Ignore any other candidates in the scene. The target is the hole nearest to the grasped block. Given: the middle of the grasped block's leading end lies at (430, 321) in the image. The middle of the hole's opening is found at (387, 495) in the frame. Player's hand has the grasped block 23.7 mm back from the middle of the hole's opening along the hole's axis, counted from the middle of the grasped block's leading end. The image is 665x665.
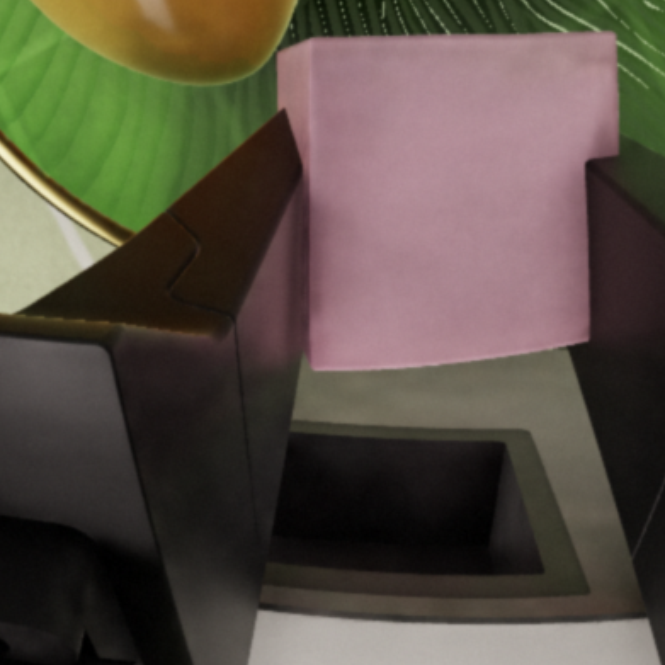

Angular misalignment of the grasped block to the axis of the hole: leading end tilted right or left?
Right
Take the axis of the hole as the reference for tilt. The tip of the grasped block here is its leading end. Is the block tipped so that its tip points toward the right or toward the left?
Its tip points toward the right.
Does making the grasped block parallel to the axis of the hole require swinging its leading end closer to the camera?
No
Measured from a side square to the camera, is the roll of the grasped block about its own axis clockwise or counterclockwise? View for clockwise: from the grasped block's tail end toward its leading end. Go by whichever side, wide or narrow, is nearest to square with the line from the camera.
Counterclockwise
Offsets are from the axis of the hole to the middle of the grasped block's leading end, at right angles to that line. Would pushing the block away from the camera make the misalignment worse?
Yes
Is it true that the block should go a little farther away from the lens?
No
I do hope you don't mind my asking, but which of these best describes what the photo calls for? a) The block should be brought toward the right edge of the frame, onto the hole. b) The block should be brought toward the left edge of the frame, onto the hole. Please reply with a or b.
b
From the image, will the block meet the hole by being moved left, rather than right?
Yes
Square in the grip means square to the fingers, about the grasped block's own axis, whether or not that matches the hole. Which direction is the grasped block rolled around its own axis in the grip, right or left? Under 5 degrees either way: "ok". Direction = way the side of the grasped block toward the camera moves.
Right
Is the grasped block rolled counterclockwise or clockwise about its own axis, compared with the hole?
Counterclockwise
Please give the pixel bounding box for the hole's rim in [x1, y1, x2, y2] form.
[224, 425, 547, 575]
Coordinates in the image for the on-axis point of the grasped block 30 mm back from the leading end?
(427, 76)
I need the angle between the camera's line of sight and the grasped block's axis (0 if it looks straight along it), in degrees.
74.3 degrees
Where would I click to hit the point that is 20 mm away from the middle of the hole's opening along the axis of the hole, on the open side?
(403, 353)
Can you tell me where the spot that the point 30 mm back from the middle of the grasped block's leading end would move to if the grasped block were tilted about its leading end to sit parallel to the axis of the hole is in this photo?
(451, 76)
